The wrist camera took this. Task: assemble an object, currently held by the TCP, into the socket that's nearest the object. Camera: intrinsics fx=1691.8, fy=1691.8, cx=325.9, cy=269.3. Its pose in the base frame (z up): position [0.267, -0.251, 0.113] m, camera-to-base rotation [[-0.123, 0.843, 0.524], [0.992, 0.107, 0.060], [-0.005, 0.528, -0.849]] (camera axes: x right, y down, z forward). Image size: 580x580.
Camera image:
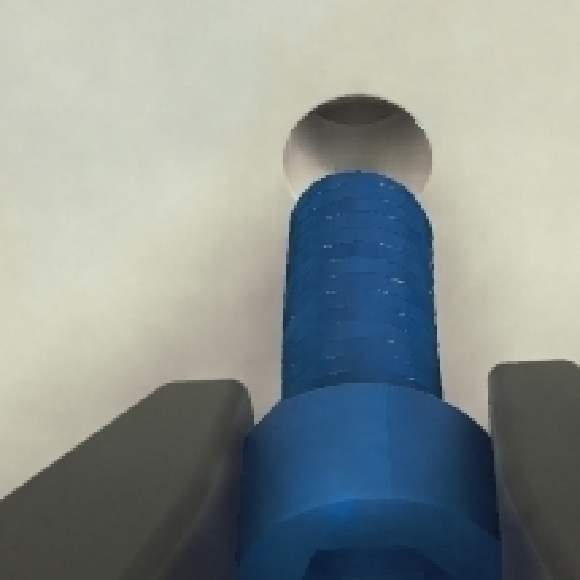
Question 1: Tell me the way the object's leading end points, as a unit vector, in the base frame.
[-0.09, -0.02, -1.00]
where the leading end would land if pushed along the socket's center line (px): (358, 140)
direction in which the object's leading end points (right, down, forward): [-0.01, -0.60, 0.80]
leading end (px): (360, 227)
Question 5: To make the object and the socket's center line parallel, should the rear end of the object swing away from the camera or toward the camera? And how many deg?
toward, 5°
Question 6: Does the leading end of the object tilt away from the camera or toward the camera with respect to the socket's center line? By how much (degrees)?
toward, 5°
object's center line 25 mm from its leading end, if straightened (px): (366, 517)
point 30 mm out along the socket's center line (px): (363, 467)
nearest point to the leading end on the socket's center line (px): (359, 251)
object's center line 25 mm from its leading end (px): (373, 554)
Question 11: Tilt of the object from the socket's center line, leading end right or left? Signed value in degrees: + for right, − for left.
-1
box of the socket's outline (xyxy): [284, 97, 429, 226]
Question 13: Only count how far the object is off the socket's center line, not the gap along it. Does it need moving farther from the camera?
Yes.
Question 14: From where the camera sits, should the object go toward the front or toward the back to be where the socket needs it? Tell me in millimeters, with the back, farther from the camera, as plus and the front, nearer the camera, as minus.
+2 mm
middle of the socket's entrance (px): (357, 163)
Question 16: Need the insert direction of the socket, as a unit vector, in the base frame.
[0.00, 0.00, -1.00]
